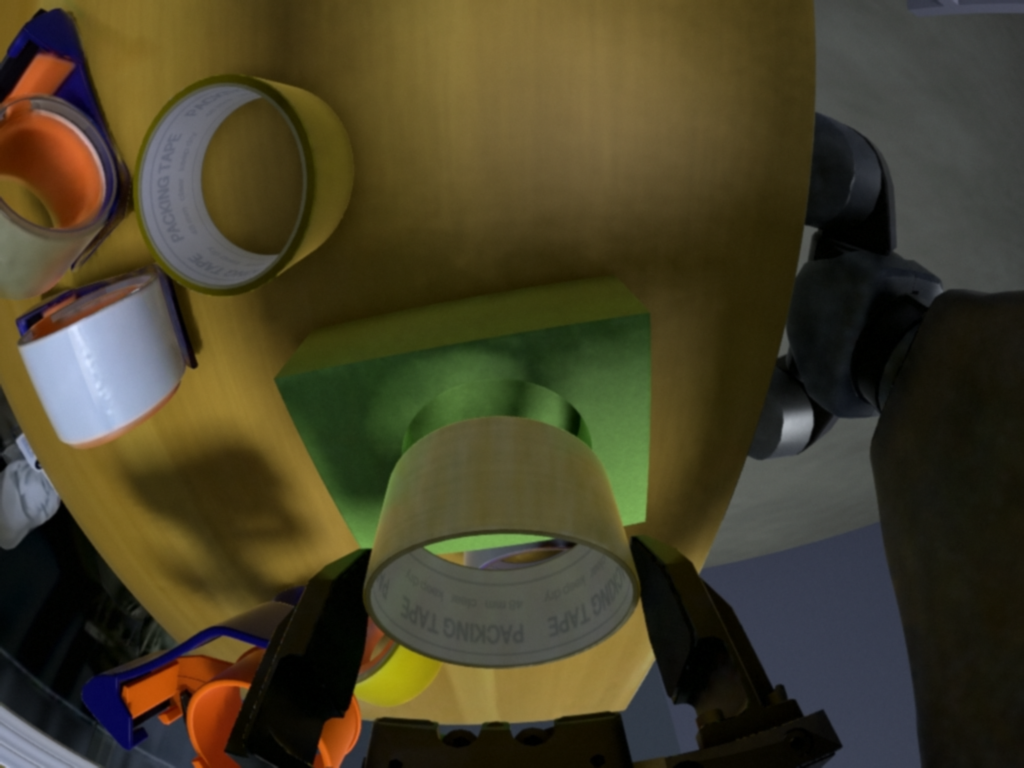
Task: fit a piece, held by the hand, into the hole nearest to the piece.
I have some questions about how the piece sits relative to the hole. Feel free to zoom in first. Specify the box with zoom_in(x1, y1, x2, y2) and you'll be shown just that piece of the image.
zoom_in(270, 180, 770, 680)
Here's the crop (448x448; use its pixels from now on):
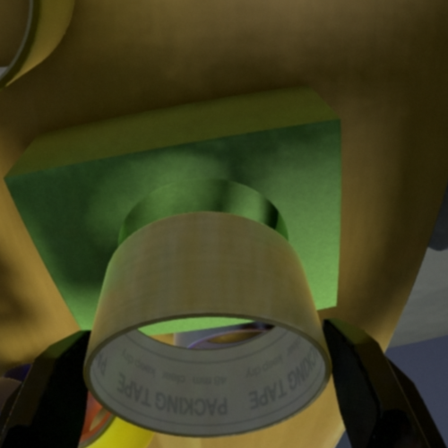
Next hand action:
Move the piece 7 mm farther from the camera. Then push it straight in.
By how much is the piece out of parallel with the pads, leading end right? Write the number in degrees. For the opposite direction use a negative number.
0
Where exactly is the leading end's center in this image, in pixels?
[205, 293]
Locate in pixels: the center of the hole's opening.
[203, 252]
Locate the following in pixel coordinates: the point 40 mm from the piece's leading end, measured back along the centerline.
[207, 378]
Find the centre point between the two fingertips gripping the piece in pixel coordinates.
[205, 329]
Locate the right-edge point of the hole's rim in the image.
[288, 247]
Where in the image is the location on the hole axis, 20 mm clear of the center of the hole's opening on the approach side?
[205, 282]
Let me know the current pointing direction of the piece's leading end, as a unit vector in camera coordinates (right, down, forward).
[-0.04, -0.50, 0.87]
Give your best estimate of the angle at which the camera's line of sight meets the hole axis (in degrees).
40 degrees
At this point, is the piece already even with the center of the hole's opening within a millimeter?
no
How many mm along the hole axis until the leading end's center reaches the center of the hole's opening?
34 mm
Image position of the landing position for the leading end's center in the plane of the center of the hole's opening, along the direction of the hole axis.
[202, 241]
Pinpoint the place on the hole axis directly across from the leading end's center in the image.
[206, 305]
